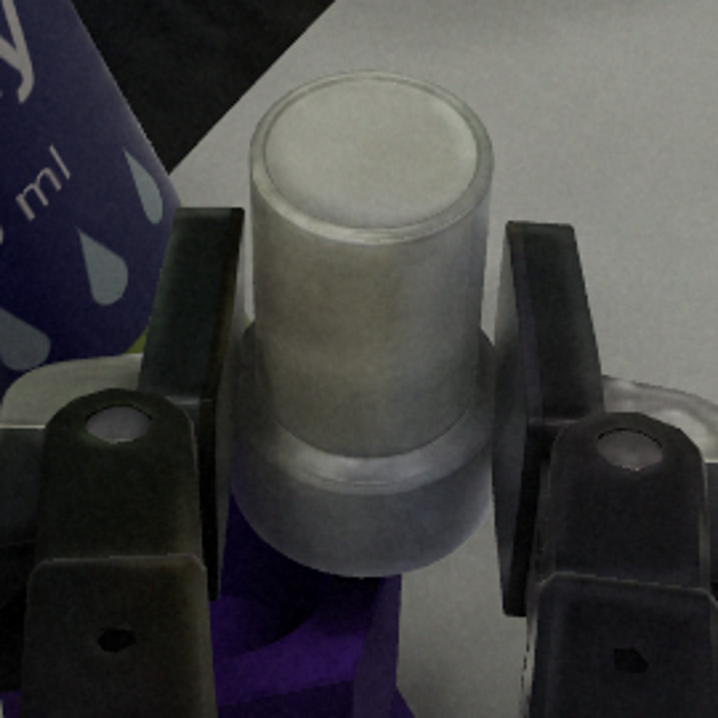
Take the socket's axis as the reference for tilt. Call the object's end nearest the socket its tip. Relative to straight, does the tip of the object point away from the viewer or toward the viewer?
away

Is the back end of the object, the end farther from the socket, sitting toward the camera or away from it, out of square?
Toward the camera

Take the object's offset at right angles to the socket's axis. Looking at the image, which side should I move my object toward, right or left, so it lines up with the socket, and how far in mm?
Left, 18.0 mm

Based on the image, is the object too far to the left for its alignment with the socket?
No

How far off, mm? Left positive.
-18.0 mm

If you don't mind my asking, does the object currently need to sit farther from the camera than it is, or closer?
closer

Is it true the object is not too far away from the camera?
No

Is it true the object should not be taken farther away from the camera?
Yes
